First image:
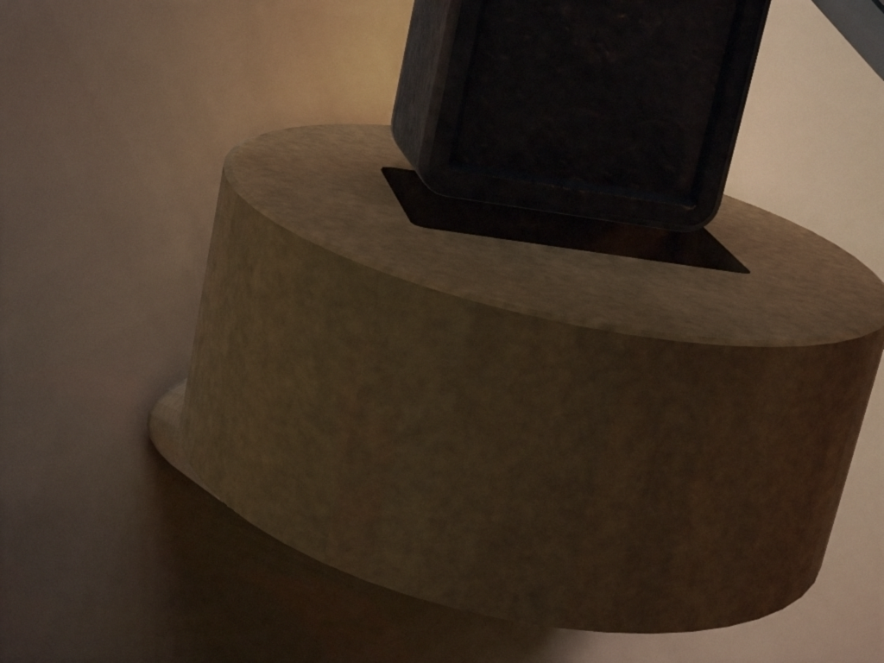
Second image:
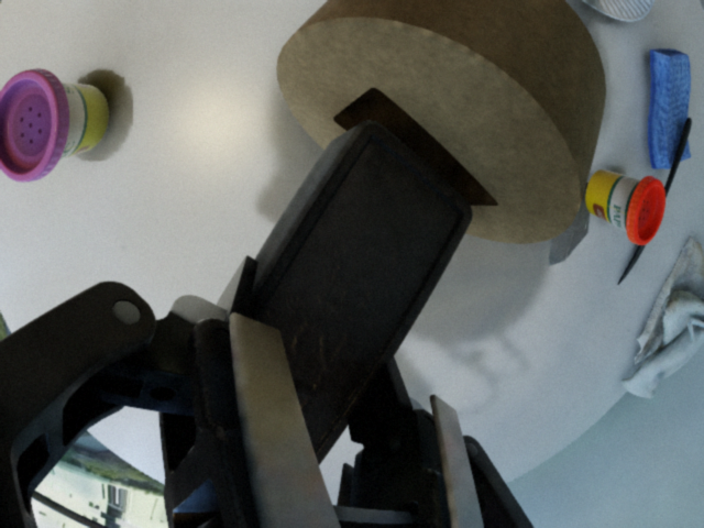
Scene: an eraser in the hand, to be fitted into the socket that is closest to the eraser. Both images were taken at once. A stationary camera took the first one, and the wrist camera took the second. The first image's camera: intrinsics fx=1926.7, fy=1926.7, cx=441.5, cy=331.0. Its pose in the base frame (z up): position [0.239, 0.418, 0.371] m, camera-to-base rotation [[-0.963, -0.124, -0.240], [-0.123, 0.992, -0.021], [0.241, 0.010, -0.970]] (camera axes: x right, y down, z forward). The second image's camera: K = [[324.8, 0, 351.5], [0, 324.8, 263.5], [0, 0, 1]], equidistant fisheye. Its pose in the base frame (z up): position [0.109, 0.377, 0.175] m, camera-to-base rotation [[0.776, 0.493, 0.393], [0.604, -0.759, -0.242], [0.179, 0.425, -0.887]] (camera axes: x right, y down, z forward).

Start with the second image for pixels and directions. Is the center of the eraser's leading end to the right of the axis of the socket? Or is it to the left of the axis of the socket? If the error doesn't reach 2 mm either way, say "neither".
neither
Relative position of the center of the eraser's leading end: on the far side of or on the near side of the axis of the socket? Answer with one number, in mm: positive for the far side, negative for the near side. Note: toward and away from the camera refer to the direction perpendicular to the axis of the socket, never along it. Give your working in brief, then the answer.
The second image: leading end at (406,168), socket at (413,157)
The first image: leading end at (545,193), socket at (560,218)
Let g be the gap along the axis, d the offset away from the second image's camera, and s the offset to the right in the second image
s ≈ -0.4 mm
In the second image it looks 4.7 mm out along the axis: 0.9 g + 0.43 d = 4.7
In the first image it looks -3.3 mm across the axis (right is positive): -0.65 d - 0.76 s = -3.3
Solving: g = 2.6 mm, d = 5.5 mm
Answer: +5.5
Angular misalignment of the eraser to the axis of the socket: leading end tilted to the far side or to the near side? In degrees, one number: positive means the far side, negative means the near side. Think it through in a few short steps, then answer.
If it were straight, the eraser would be seen about 67° from end-on
It's seen about 68° from end-on
Its tail end leans 68 - 67 = 1° to the far side, so its leading end points to the near side
Answer: -1
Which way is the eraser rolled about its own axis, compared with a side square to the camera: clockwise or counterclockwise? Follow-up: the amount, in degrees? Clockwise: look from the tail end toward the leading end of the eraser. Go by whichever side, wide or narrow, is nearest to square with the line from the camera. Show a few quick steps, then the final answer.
Across its leading end, its midline runs from (354,126) to (449,206)
Square to the camera, that would run from (348,135) to (462,204)
So it's rolled about 23° clockwise
Answer: 23 deg clockwise
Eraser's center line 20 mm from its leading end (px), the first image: (571,74)
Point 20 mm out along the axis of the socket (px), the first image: (587,98)
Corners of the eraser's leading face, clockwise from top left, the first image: (393,150), (652,190), (705,237), (424,195)
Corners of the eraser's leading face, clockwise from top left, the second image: (339,135), (373,115), (475,207), (427,206)
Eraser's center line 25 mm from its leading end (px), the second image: (369,228)
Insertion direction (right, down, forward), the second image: [0.51, -0.86, 0.07]
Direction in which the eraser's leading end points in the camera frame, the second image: [0.52, -0.85, 0.05]
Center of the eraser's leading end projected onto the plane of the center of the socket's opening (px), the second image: (409,162)
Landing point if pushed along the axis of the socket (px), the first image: (541,207)
